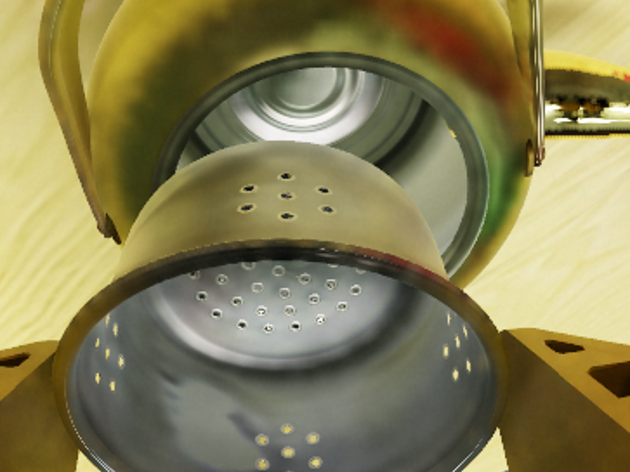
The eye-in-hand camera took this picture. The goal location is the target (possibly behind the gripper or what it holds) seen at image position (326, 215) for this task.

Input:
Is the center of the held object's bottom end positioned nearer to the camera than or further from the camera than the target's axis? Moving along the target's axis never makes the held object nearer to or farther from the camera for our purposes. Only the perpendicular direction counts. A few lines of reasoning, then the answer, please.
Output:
Leading end at (280,269), target at (326,215)
Gap along the axis ≈ 13.6 mm
Pushed straight in, it lands at (278,231)
Its miss has a component of 11.5 px further from the camera
Scale that way ≈ 3.43 px/mm
Offset = 11.5 / 3.43 = 3.4 mm
So: Further
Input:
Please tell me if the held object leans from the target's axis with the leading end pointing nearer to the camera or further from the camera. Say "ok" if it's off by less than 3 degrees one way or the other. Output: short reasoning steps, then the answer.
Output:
Leading end at (280,269)
30 mm back along its center line: (282,373)
If it were straight, that would be at (284,380)
The difference has a component of 6.6 px nearer to the camera
At about 3.43 px/mm, that's 6.6 / 3.43 = 1.9 mm
Its tail end leans asin(1.9 / 30) = 4° that way, so its leading end points further from the camera
So: Further
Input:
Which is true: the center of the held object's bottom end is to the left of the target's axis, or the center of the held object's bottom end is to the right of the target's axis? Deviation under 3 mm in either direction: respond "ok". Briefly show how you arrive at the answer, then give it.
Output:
Leading end at (280,269), target at (326,215)
Gap along the axis ≈ 13.6 mm
Pushed straight in, it lands at (278,231)
Its miss has a component of 48.5 px to the left
Scale that way ≈ 4.28 px/mm
Offset = 48.5 / 4.28 = 11.3 mm
So: Left
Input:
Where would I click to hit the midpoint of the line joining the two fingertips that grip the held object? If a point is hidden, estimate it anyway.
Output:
(283,365)
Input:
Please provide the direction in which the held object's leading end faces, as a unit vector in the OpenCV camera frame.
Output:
[-0.05, -0.48, 0.88]
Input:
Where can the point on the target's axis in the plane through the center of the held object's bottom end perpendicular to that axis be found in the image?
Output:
(331,253)
